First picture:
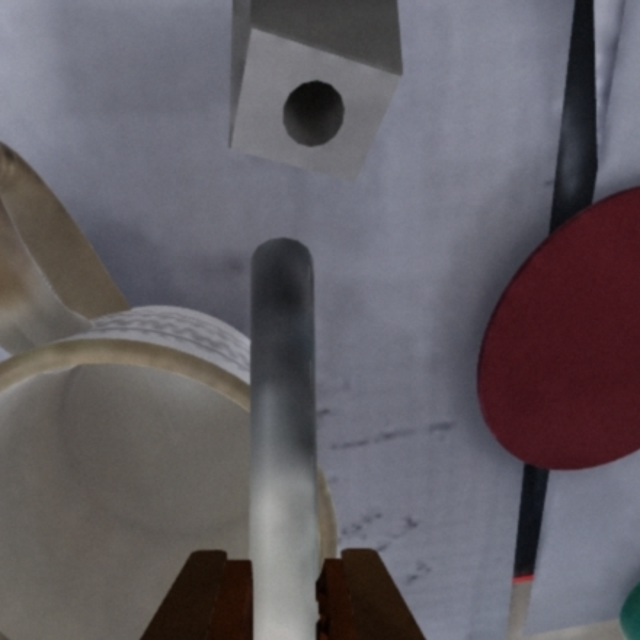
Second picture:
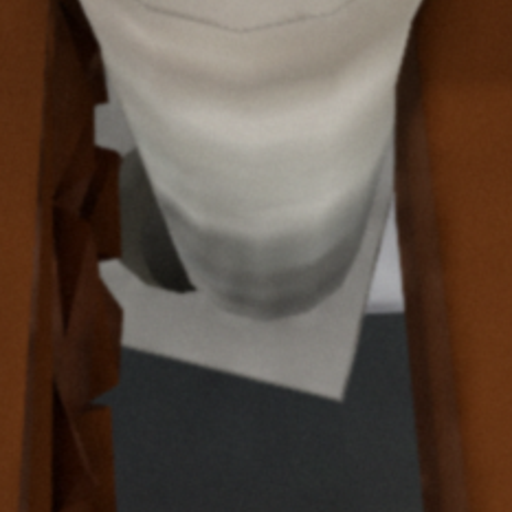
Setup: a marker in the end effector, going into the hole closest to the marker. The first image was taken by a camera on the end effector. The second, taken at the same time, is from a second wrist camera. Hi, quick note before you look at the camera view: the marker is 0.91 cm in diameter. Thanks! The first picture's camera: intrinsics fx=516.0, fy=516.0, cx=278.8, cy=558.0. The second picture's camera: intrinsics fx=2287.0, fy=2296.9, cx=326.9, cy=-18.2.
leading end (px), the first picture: [281, 258]

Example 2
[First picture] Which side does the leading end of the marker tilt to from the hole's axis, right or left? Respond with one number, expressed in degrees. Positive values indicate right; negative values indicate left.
0

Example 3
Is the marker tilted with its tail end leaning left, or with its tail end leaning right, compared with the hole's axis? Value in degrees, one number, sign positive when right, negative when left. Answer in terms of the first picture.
0
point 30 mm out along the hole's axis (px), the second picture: [158, 174]

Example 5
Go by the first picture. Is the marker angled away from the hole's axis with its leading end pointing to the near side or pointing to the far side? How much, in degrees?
near side, 4°
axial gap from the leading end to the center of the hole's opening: 30 mm

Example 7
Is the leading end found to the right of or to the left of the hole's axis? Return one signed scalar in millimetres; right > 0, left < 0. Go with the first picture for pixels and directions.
-5

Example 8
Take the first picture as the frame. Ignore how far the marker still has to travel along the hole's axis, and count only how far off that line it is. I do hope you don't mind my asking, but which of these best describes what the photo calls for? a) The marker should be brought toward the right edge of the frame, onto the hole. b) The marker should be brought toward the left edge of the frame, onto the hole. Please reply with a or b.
a
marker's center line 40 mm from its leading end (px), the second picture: [259, 64]

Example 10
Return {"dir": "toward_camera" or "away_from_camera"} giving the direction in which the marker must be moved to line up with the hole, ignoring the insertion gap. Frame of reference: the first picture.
{"dir": "away_from_camera"}

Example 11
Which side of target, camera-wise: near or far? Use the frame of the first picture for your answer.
Near.
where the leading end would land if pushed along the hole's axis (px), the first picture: [280, 97]
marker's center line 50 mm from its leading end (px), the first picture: [284, 610]
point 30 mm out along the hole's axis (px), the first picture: [317, 272]
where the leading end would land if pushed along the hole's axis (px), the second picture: [270, 252]
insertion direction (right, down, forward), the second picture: [-0.02, 0.16, 0.99]
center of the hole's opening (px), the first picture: [313, 115]
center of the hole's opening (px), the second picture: [184, 210]
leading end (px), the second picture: [268, 228]
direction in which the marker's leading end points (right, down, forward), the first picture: [0.00, -0.99, 0.16]

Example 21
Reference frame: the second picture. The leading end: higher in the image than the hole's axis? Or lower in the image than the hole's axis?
lower

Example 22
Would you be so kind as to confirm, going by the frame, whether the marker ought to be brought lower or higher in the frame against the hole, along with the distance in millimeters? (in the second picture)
Higher, 3 mm
